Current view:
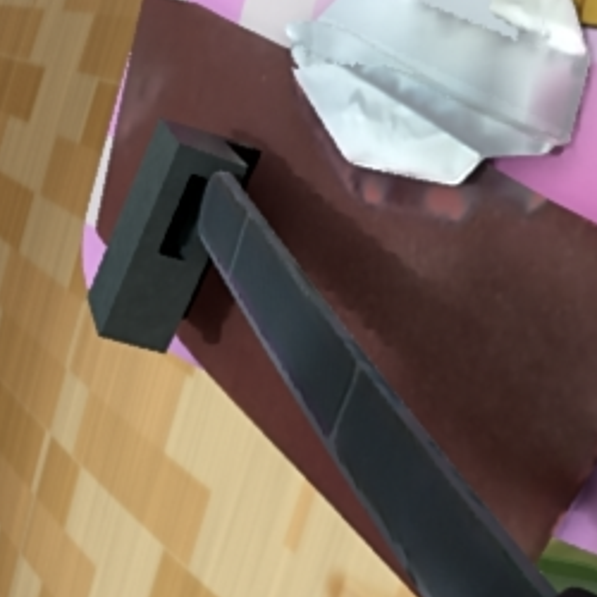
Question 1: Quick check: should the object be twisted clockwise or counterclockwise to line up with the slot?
clockwise
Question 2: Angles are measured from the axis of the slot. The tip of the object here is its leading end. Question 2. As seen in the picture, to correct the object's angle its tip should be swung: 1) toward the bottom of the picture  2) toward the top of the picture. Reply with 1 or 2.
1
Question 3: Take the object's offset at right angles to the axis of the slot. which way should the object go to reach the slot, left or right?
left
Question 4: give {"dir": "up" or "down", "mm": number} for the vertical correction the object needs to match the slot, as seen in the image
{"dir": "down", "mm": 7}
